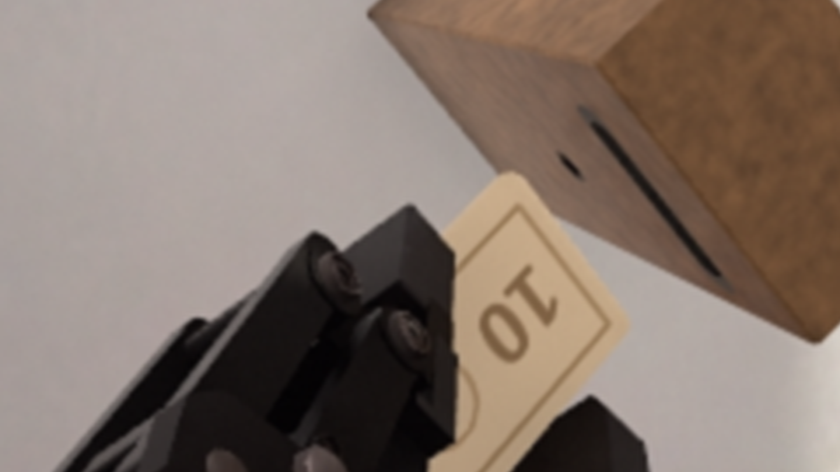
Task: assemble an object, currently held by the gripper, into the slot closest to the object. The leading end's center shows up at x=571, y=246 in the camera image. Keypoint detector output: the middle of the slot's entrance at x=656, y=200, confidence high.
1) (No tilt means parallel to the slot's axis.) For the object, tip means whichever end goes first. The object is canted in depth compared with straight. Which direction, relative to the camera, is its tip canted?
Away from the camera

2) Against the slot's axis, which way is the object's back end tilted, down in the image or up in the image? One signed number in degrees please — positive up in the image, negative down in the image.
-4

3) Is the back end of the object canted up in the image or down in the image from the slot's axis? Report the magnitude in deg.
down, 4°

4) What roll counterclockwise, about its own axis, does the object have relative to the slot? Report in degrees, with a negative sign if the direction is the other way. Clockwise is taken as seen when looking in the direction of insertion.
1

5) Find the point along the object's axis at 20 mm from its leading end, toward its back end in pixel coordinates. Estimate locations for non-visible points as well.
x=467, y=360

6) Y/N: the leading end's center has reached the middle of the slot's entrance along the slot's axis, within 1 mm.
no

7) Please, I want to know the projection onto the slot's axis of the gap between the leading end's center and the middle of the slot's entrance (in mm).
11.9 mm

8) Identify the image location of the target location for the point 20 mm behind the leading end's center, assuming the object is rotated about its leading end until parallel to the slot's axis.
x=452, y=358

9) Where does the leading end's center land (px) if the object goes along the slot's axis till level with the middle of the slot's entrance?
x=639, y=181

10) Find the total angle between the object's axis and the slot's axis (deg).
17°

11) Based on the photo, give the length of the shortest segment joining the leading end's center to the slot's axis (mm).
3.2 mm
